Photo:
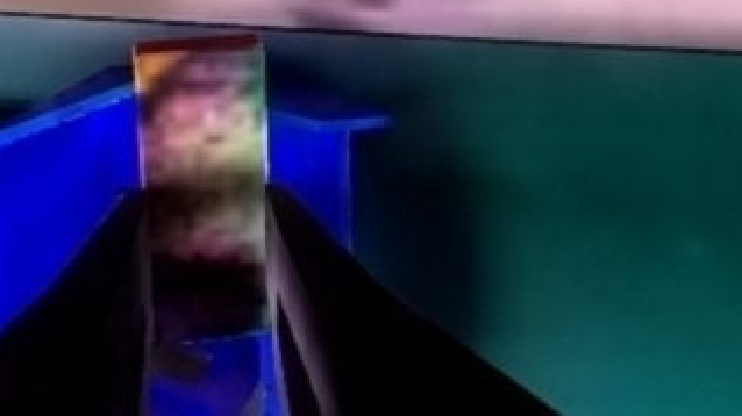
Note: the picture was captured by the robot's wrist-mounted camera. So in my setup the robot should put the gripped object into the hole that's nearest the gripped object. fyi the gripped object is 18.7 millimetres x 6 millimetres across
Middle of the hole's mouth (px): [148, 356]
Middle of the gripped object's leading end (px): [210, 327]
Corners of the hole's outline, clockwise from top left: [102, 330], [211, 354], [198, 385], [84, 359]
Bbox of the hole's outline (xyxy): [84, 330, 211, 385]
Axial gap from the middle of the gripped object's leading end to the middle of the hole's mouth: 8 mm
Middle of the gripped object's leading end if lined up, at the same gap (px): [146, 309]
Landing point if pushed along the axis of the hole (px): [211, 376]
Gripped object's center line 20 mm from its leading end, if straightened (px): [208, 207]

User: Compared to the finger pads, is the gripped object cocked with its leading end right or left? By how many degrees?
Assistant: 1 degree right

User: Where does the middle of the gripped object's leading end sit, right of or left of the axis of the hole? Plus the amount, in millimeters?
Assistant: 10 mm right

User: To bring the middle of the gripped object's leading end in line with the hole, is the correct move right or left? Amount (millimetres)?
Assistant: 10 mm left

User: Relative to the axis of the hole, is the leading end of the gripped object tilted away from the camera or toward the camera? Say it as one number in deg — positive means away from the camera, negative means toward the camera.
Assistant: 4

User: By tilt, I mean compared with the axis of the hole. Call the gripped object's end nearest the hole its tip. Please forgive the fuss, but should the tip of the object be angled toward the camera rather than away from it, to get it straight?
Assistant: Yes

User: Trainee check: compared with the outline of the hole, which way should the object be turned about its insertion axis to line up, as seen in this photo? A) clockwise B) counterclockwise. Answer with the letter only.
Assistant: A

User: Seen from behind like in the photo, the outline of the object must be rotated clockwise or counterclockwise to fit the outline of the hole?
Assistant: clockwise

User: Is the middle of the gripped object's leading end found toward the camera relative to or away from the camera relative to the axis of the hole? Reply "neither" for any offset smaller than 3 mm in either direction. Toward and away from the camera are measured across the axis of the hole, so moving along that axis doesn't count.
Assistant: Toward

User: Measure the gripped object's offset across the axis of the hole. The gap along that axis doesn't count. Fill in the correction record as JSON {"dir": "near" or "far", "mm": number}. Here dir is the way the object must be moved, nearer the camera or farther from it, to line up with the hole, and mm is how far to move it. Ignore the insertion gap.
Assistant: {"dir": "far", "mm": 5}
